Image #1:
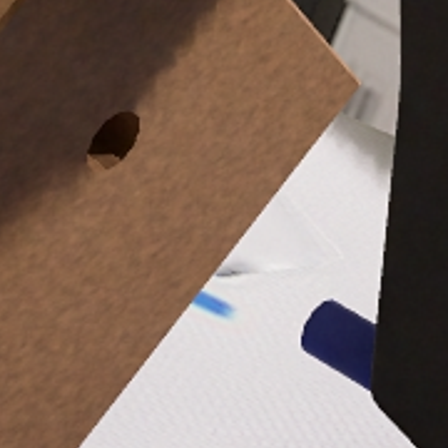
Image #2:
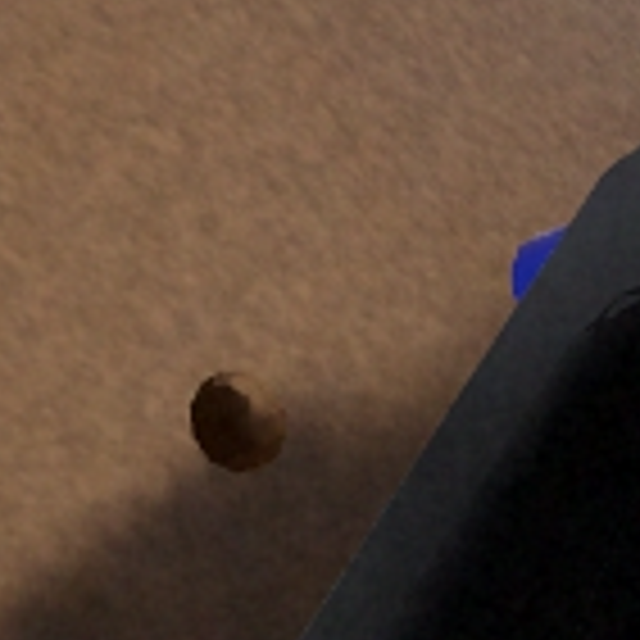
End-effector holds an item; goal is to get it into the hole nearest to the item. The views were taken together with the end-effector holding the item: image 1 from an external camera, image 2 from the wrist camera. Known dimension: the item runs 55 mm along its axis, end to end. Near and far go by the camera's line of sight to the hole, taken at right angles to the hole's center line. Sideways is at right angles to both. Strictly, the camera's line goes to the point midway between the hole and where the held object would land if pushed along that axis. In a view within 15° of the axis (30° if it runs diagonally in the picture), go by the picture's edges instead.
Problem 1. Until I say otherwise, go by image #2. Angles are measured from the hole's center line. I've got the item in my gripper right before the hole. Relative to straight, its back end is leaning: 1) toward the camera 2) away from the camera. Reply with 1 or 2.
1
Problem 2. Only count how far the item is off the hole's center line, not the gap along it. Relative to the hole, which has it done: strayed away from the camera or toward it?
away
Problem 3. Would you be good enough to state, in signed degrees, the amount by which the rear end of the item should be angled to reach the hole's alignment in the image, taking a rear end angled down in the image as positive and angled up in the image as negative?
-5.1°
